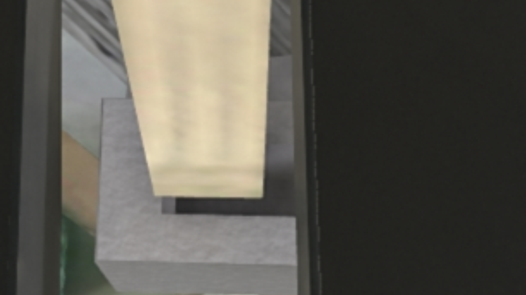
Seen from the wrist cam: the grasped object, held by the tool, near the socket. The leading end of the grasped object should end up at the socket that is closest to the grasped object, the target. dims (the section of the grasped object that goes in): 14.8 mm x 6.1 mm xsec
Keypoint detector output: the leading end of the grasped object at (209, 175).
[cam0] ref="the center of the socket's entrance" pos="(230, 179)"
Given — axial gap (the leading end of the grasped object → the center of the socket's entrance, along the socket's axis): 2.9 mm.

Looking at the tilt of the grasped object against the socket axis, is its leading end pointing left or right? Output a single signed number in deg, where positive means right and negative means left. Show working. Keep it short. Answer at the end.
Leading end at (209, 175)
50 mm back along its center line: (203, 72)
If it were straight, that would be at (191, 92)
The difference has a component of 11.9 px right
At about 9.24 px/mm, that's 11.9 / 9.24 = 1.3 mm
Its tail end leans asin(1.3 / 50) = 1° that way, so its leading end points left
Answer: -1
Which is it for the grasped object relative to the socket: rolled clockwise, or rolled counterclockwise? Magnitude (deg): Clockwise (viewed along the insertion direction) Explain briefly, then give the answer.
Across its leading end, its midline runs from (155, 174) to (264, 175)
Matched to the socket, that would run from (155, 173) to (264, 176)
So it's rolled about 1° counterclockwise
Answer: counterclockwise, 1°
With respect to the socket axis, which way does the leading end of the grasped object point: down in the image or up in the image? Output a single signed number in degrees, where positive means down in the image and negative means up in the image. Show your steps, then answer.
Leading end at (209, 175)
50 mm back along its center line: (203, 72)
If it were straight, that would be at (191, 92)
The difference has a component of 19.9 px up in the image
At about 8.96 px/mm, that's 19.9 / 8.96 = 2.2 mm
Its tail end leans asin(2.2 / 50) = 3° that way, so its leading end points down in the image
Answer: +3
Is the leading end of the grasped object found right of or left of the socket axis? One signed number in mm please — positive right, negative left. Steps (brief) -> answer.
Leading end at (209, 175), socket at (230, 179)
Gap along the axis ≈ 2.9 mm
Pushed straight in, it lands at (210, 179)
Its miss has a component of 20.2 px left
Scale that way ≈ 7.37 px/mm
Offset = 20.2 / 7.37 = 2.7 mm
Answer: -2.7
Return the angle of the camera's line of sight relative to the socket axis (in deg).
10°
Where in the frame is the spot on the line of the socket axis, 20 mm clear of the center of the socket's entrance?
(226, 150)
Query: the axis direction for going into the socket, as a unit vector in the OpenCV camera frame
[0.11, 0.23, 0.97]
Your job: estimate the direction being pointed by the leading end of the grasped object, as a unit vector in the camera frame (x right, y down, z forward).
[0.08, 0.27, 0.96]
